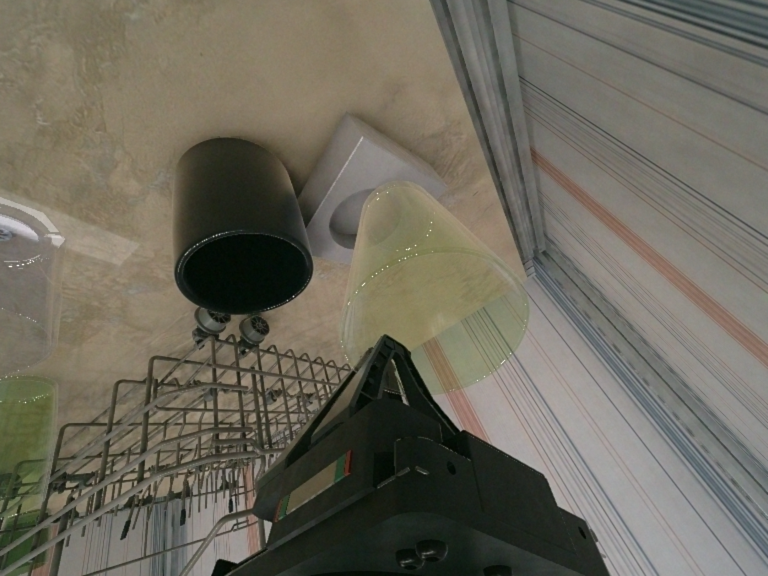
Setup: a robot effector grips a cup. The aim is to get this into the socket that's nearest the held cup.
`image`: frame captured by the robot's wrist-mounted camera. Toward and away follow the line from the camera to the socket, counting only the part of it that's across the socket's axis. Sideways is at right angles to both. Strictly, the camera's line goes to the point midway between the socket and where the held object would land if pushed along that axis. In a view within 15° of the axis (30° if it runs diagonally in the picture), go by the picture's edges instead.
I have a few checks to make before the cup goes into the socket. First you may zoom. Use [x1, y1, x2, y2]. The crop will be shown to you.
[250, 80, 570, 400]
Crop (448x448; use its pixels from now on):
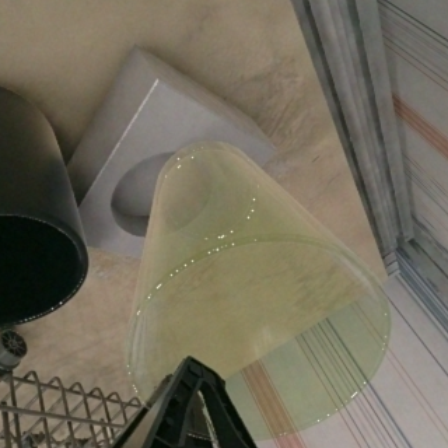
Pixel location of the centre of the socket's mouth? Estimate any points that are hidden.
[163, 198]
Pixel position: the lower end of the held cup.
[207, 194]
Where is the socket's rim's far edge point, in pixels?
[181, 228]
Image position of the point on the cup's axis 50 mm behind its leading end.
[219, 230]
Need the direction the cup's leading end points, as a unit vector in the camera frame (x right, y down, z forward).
[-0.07, -0.54, 0.84]
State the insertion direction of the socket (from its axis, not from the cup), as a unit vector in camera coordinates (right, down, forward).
[-0.35, -0.76, 0.54]
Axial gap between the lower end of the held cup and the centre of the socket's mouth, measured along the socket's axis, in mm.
22.1 mm
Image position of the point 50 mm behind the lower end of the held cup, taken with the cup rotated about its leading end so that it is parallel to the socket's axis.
[244, 256]
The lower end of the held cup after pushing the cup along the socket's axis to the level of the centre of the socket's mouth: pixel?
[194, 171]
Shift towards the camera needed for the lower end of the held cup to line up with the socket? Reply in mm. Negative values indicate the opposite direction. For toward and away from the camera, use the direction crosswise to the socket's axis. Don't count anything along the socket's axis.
-7.0
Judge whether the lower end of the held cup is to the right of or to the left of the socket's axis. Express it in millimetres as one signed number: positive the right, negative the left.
24.8
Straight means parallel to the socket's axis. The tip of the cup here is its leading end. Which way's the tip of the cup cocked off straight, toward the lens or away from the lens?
Away
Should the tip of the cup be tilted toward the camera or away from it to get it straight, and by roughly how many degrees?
Toward the camera, 26.2°
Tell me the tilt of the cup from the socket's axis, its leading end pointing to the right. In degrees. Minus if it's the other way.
6.2
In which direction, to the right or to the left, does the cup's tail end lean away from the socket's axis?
left
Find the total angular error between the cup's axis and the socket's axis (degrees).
26.9°
